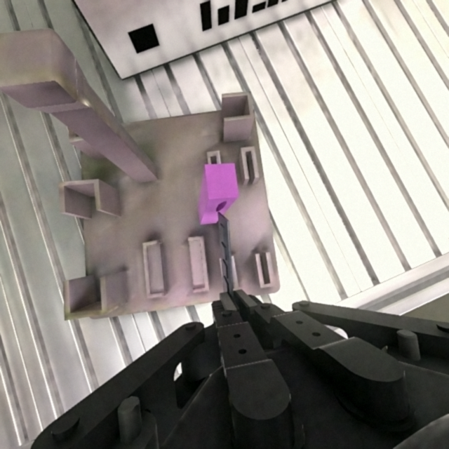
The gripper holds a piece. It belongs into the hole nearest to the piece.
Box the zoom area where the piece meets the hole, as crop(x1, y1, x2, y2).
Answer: crop(150, 200, 310, 360)
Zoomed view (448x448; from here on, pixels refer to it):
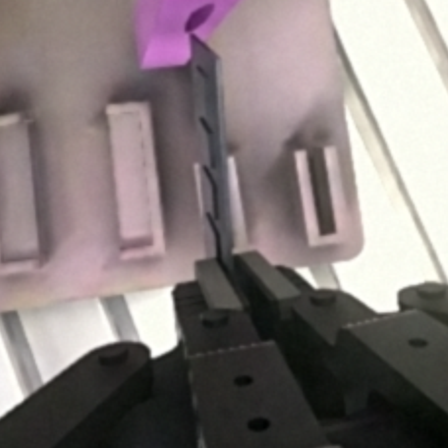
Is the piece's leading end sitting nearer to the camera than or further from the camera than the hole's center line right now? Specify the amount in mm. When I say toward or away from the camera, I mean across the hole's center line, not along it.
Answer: Hard to tell from this view: somewhere between 13.0 mm nearer and 3.0 mm nearer. A closer look or another angle would help.
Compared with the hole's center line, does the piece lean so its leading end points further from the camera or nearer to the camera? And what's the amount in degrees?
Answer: nearer, 22°
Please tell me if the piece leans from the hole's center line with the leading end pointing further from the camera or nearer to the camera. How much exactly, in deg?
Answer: nearer, 22°
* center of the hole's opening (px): (197, 19)
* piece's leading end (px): (203, 44)
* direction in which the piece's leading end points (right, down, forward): [-0.06, -0.96, -0.26]
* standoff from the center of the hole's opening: 7.5 mm
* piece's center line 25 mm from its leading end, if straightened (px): (216, 149)
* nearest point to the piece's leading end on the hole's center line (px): (201, 49)
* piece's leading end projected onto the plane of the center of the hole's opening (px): (199, 13)
